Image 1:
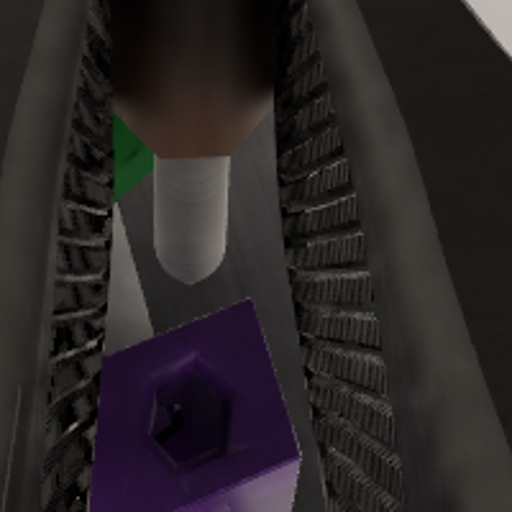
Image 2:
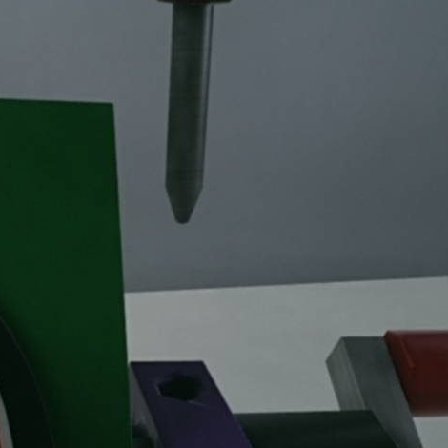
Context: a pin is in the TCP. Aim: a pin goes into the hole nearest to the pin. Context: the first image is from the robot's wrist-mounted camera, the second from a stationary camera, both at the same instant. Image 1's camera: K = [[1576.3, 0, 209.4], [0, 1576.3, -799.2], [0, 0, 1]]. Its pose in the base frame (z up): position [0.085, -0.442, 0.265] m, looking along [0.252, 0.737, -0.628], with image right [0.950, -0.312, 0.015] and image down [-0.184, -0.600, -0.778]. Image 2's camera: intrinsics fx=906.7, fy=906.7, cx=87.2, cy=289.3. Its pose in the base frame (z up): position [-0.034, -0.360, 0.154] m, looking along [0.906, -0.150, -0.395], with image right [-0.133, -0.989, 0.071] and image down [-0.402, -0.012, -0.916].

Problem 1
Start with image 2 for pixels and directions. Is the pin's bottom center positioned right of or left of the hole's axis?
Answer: left
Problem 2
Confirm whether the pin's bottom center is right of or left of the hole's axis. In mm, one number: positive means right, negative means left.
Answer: -3
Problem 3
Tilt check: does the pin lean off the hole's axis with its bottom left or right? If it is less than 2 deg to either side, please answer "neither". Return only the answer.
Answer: right
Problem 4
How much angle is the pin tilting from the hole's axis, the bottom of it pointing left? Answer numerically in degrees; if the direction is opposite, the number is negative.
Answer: -4
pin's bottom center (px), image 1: (189, 271)
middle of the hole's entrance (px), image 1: (185, 412)
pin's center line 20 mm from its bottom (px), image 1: (191, 164)
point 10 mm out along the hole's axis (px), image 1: (185, 380)
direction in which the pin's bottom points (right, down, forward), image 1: [-0.01, 0.82, 0.58]
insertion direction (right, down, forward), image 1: [-0.02, 0.78, 0.63]
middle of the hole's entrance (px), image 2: (179, 386)
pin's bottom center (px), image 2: (182, 222)
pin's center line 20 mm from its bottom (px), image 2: (188, 97)
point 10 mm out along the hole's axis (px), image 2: (185, 334)
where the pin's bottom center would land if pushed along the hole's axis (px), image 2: (163, 383)
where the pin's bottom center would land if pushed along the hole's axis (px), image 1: (187, 377)
